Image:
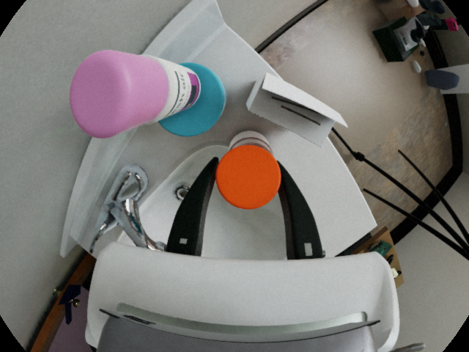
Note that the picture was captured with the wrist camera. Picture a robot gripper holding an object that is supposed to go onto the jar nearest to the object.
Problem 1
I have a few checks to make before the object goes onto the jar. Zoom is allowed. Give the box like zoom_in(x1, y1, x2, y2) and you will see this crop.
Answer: zoom_in(180, 120, 290, 230)
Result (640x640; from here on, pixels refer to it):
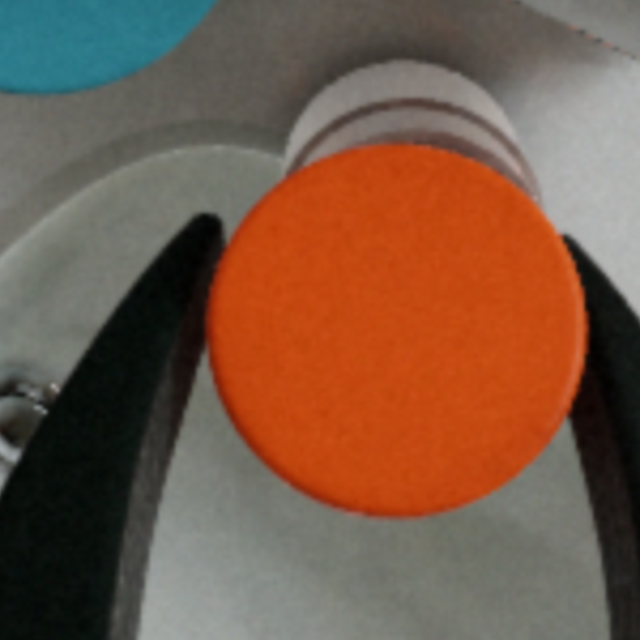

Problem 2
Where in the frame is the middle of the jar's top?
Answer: [413, 260]

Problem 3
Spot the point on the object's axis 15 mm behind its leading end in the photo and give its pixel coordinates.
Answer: [397, 325]

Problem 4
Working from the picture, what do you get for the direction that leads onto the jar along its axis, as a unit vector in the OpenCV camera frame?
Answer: [0.03, -0.44, 0.90]

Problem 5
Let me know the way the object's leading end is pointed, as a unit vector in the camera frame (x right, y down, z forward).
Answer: [0.04, 0.21, 0.98]

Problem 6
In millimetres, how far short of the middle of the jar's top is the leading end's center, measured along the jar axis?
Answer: 35 mm

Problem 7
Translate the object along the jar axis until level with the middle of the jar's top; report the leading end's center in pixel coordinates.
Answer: [388, 260]

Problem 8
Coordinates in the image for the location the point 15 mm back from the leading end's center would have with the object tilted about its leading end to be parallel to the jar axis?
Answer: [396, 392]

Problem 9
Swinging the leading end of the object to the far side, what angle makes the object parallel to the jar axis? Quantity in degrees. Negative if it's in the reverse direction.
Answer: -38
